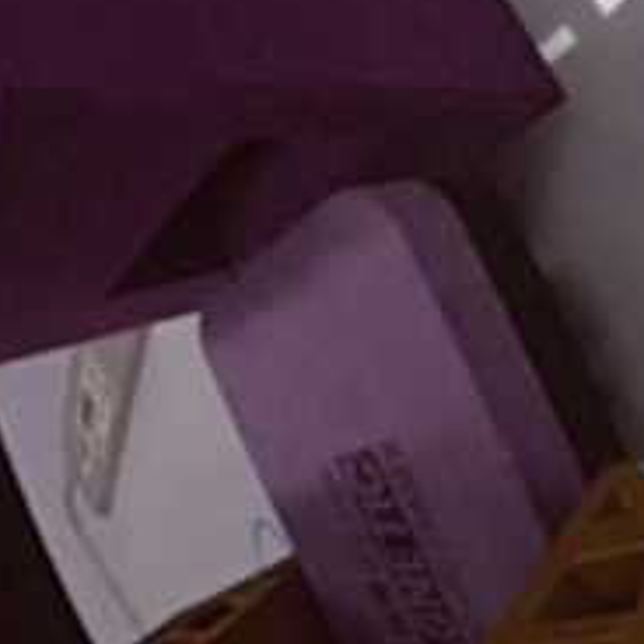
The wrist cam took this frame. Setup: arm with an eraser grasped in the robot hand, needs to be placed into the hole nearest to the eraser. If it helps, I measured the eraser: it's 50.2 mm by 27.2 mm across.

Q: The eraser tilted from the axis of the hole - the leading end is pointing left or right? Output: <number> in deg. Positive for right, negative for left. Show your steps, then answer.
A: Leading end at (321, 232)
50 mm back along its center line: (457, 519)
If it were straight, that would be at (455, 521)
The difference has a component of 2.8 px right
At about 6.48 px/mm, that's 2.8 / 6.48 = 0.4 mm
Its rear end leans asin(0.4 / 50) = 0° that way
So: 0

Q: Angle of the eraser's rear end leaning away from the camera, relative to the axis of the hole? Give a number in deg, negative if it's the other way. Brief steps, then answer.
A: If it were straight, the eraser would be seen about 76° from end-on
It's seen about 76° from end-on
Its rear end leans 76 - 76 = 0°
So: 0

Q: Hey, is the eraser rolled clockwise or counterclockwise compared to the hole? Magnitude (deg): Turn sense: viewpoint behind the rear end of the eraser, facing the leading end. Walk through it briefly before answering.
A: Across its leading end, its midline runs from (255, 283) to (406, 167)
Matched to the hole, that would run from (258, 283) to (403, 167)
So it's rolled about 2° clockwise
So: 2 degrees clockwise
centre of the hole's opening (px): (231, 221)
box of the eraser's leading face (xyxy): [205, 163, 450, 290]
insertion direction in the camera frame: [-0.42, -0.89, 0.19]
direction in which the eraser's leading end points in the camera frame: [-0.42, -0.89, 0.18]
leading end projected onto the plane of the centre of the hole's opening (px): (302, 192)
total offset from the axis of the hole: 12.5 mm
